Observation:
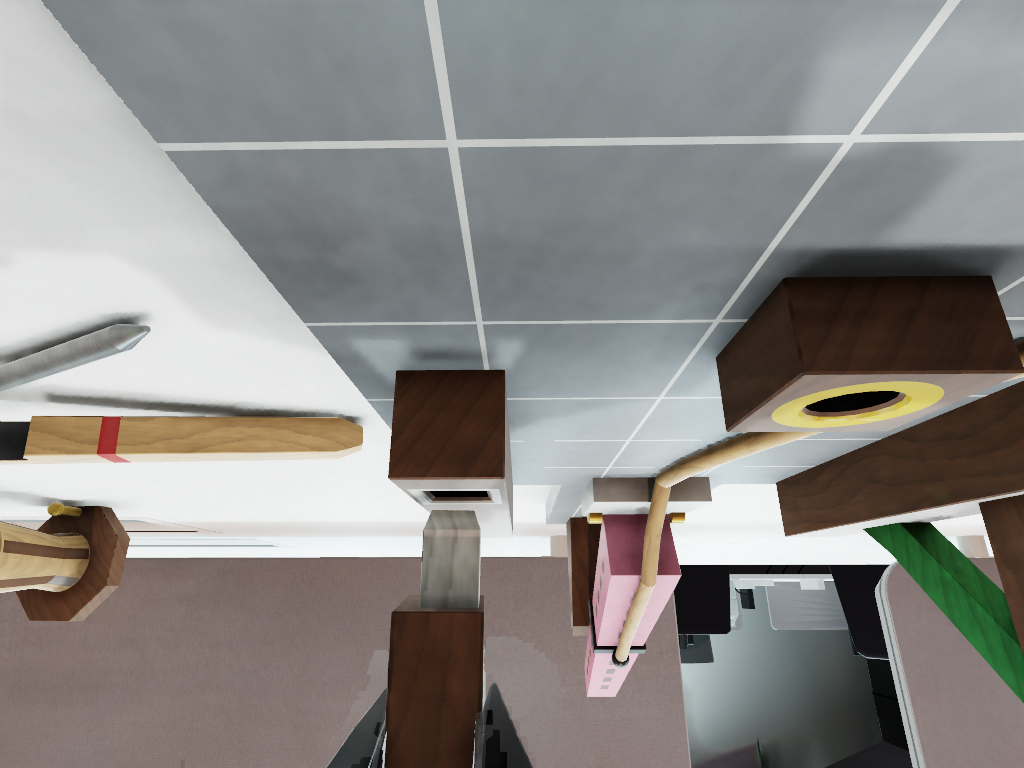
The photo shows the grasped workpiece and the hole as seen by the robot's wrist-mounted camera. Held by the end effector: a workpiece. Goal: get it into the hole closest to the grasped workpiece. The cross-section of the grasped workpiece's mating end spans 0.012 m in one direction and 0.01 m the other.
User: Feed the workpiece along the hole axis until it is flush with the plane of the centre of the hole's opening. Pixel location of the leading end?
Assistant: [454, 498]
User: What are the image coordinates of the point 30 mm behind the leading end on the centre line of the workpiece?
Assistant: [448, 688]
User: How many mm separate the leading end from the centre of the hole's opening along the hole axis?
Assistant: 2 mm
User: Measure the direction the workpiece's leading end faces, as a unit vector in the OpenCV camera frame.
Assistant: [0.01, -0.97, 0.24]
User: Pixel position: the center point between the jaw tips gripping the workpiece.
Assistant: [441, 710]
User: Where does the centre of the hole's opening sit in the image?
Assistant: [458, 497]
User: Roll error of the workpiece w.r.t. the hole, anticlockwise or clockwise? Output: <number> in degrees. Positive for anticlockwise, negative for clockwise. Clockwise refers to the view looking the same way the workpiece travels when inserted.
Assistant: -3
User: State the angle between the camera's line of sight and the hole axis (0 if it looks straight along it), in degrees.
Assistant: 81°
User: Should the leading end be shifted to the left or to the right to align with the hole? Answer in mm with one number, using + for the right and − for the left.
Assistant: 1
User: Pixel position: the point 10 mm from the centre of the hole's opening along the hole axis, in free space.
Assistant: [456, 554]
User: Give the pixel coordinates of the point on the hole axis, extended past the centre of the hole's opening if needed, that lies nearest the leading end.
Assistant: [458, 509]
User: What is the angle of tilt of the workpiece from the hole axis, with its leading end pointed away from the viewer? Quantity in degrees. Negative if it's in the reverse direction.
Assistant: -7
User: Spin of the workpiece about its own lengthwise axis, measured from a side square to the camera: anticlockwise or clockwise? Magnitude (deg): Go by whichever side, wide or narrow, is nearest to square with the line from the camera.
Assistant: Anticlockwise, 3°
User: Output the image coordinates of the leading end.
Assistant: [454, 510]
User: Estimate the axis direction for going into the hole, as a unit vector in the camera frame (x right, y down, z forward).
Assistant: [0.00, -0.94, 0.35]
